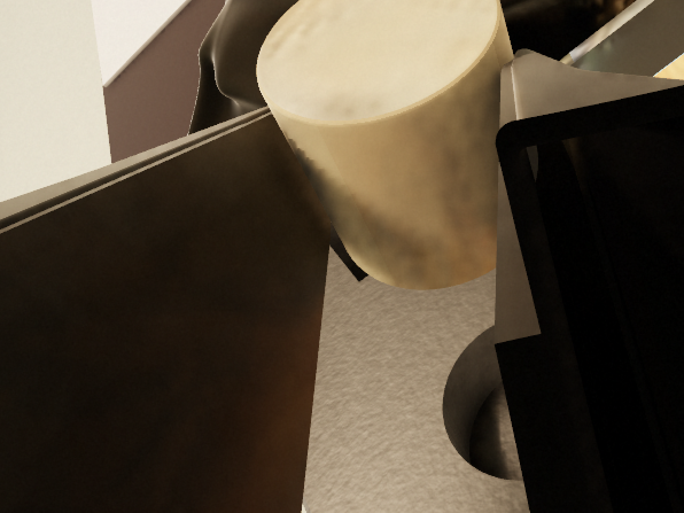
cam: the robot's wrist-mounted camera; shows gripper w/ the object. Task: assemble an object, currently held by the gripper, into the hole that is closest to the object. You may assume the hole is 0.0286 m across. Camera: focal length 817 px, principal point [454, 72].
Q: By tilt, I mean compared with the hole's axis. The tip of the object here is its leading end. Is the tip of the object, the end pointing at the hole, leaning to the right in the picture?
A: No
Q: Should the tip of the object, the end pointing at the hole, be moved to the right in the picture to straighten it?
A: Yes
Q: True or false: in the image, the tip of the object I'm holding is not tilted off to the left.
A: False
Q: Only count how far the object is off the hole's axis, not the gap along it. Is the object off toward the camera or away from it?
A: away
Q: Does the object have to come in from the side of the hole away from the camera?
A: Yes
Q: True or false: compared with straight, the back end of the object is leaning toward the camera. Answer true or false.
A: true
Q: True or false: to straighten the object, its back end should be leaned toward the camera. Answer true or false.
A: false
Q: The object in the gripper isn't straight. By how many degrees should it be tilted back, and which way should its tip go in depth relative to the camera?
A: 7°, tip toward the camera
